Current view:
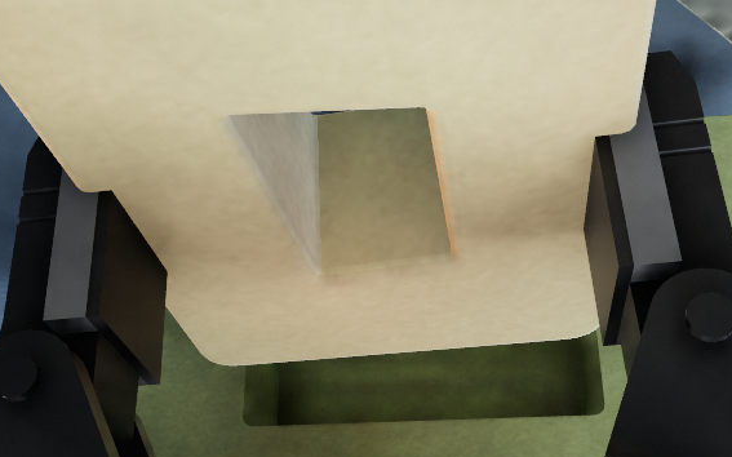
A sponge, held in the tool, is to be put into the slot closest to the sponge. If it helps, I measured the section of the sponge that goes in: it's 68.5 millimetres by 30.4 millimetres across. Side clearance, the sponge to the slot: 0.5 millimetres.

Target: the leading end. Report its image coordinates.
(396, 277)
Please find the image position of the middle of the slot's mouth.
(418, 344)
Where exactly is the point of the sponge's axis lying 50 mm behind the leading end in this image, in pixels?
(368, 111)
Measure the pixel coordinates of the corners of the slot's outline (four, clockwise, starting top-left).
(251, 281), (589, 265), (606, 414), (242, 426)
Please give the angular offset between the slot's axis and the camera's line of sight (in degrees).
23°
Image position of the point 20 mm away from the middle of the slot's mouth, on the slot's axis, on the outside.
(410, 302)
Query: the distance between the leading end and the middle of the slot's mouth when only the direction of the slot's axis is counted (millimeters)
24.6 mm
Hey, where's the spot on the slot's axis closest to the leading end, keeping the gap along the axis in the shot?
(408, 291)
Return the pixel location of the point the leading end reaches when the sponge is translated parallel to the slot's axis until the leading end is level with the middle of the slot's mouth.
(407, 331)
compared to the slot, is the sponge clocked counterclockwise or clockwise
counterclockwise
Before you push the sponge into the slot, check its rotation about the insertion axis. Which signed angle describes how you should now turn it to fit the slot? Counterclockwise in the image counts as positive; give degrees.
-3°
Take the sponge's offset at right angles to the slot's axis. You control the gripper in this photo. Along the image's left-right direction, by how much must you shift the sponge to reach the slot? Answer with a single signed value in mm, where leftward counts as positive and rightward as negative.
-1.6 mm
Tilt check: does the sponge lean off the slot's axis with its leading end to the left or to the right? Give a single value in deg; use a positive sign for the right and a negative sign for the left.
-1
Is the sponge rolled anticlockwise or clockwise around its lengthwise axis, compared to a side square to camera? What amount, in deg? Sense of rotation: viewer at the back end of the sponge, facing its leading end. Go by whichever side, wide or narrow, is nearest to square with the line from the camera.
clockwise, 5°
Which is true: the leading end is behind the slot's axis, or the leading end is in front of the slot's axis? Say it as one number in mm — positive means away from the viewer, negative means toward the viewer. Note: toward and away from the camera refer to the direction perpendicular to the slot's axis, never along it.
3.2
